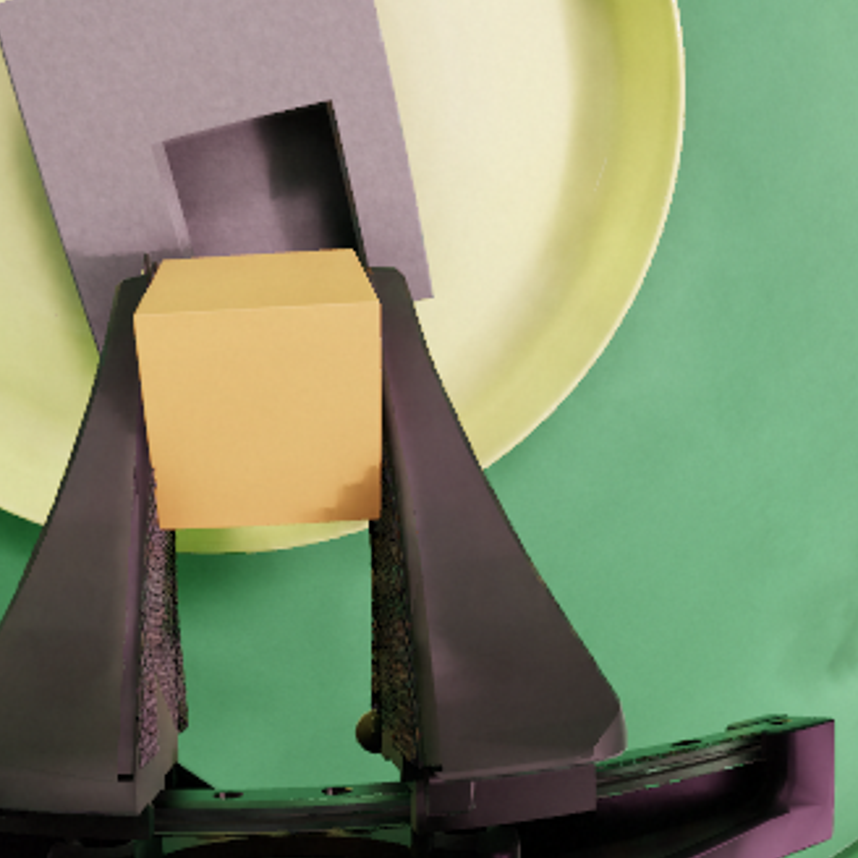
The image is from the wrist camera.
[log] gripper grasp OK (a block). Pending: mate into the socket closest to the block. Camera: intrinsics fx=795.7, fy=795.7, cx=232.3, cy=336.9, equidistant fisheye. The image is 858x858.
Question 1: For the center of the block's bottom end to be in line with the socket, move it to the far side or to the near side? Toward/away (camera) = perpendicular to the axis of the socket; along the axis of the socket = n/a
near side

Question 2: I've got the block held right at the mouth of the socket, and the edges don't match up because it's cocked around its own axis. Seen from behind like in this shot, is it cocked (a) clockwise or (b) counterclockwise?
a

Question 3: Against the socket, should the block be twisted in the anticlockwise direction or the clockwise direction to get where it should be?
anticlockwise

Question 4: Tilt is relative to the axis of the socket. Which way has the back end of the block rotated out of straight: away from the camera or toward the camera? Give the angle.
Toward the camera, 4.1°

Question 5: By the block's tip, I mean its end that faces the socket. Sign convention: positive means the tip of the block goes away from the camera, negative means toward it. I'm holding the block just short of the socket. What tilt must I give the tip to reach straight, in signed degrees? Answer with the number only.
-4.1

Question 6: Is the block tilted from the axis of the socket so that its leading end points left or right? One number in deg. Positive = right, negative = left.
0.9

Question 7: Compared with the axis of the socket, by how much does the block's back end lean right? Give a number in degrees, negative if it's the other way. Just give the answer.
-0.9

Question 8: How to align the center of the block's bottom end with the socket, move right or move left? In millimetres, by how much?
right, 1.3 mm

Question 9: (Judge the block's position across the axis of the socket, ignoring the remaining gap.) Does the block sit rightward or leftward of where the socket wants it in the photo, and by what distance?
Leftward, 1.3 mm

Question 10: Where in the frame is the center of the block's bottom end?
(263, 346)

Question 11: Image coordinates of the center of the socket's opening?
(263, 210)

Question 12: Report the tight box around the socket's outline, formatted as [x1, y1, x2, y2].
[150, 99, 370, 315]

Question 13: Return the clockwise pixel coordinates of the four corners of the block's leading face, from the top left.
(162, 260), (353, 248), (357, 426), (180, 435)

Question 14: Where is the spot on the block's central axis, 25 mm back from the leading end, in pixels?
(263, 409)

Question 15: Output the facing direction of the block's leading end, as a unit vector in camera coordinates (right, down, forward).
[0.04, -0.32, 0.95]

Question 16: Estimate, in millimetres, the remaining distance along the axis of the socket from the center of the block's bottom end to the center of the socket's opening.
Hard to tell when looking along the axis: roughly 8 to 22 mm. A side view would help.

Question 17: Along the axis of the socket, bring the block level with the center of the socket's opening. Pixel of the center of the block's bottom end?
(262, 314)

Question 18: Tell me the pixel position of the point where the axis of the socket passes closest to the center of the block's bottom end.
(265, 232)
